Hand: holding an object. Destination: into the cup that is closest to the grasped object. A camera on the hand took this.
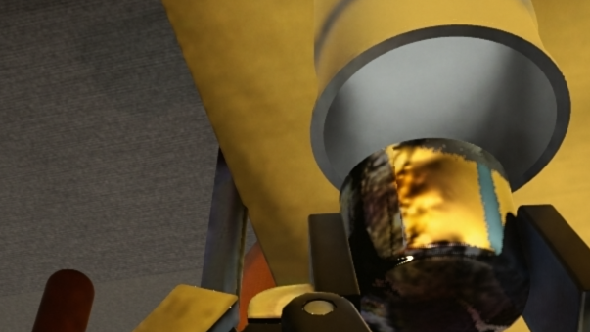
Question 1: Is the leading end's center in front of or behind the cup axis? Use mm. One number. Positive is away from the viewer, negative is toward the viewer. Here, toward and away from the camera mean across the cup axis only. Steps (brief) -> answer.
Leading end at x=422, y=194, cup at x=436, y=129
Gap along the axis ≈ 12.4 mm
Pushed straight in, it lands at x=416, y=156
Its miss has a component of 23.8 px away from the viewer
Scale that way ≈ 3.14 px/mm
Offset = 23.8 / 3.14 = 7.6 mm
So: 7.6
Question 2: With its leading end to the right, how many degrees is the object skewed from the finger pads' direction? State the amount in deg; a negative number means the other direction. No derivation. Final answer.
2
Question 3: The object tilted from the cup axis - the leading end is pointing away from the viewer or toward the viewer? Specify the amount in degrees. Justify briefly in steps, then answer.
If it were straight, the object would be seen about 47° from end-on
It's seen about 49° from end-on
Its rear end leans 49 - 47 = 2° away from the viewer, so its leading end points toward the viewer
So: 2° toward
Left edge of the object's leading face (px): x=339, y=207
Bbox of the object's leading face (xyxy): [338, 134, 508, 246]
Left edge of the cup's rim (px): x=324, y=148
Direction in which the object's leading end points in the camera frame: [0.04, -0.76, 0.65]
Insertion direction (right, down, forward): [0.03, -0.74, 0.67]
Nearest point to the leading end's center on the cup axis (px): x=443, y=167
